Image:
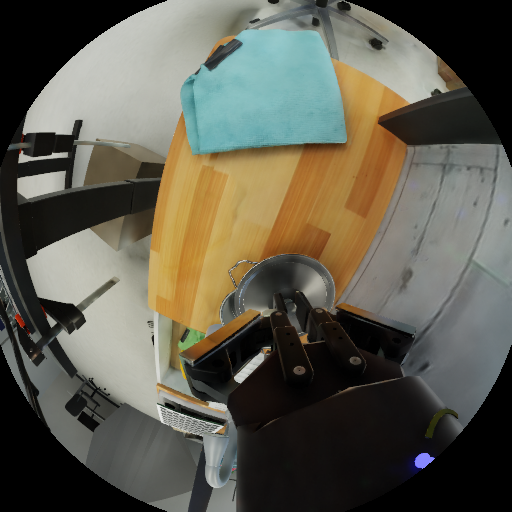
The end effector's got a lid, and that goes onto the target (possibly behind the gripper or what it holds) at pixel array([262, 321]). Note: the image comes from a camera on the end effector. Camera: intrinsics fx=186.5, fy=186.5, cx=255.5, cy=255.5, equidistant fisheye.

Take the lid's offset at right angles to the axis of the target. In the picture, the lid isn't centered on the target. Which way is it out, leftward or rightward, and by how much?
Rightward, 23.3 mm
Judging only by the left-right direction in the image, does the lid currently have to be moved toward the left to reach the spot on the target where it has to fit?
Yes
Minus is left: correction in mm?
-23.3 mm
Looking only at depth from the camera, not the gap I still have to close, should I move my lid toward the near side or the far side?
Toward the far side.
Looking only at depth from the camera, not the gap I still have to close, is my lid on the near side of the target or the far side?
It's on the near side.
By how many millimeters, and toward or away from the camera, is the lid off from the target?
34.0 mm toward the camera.
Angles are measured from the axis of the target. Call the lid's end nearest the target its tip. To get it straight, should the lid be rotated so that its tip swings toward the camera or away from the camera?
Toward the camera
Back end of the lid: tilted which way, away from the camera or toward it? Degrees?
Toward the camera, 3°
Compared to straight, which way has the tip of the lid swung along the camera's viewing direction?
Away from the camera
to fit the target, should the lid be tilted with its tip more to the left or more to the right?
right
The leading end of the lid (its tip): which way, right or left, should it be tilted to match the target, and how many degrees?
Right, 8°
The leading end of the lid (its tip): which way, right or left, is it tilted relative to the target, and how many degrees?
Left, 8°
